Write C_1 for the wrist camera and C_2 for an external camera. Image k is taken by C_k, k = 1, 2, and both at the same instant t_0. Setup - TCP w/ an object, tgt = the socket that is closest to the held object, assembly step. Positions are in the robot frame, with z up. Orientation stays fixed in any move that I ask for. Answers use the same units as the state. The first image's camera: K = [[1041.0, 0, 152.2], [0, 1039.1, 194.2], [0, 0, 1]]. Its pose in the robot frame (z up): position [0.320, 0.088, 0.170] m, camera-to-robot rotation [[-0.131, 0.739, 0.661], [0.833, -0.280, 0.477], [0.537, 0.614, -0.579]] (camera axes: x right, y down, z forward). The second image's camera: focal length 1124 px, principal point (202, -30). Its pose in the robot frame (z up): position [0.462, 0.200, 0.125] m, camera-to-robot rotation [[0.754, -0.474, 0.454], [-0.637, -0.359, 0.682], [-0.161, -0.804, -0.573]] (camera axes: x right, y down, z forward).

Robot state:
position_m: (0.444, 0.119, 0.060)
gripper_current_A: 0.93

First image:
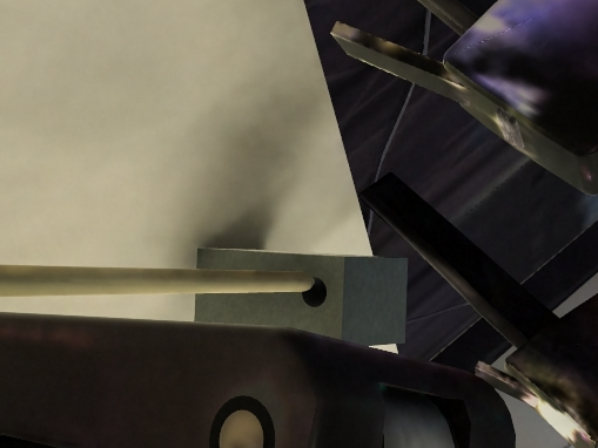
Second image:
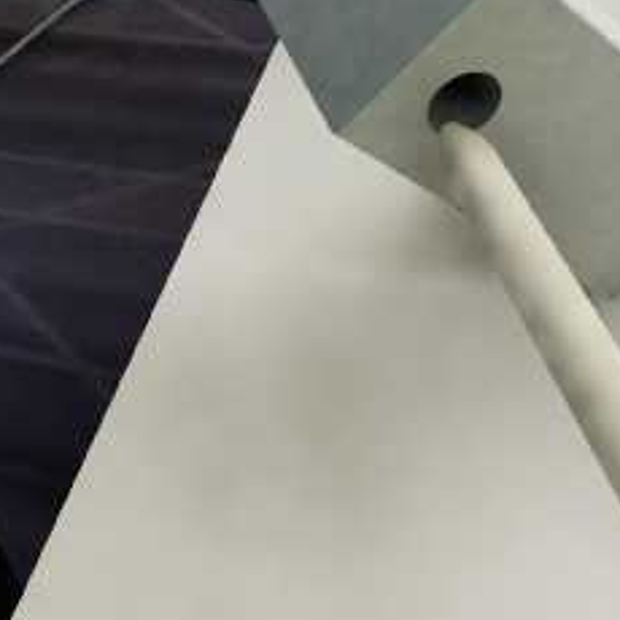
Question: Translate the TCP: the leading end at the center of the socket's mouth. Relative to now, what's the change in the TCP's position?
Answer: (0.002, 0.000, 0.002)
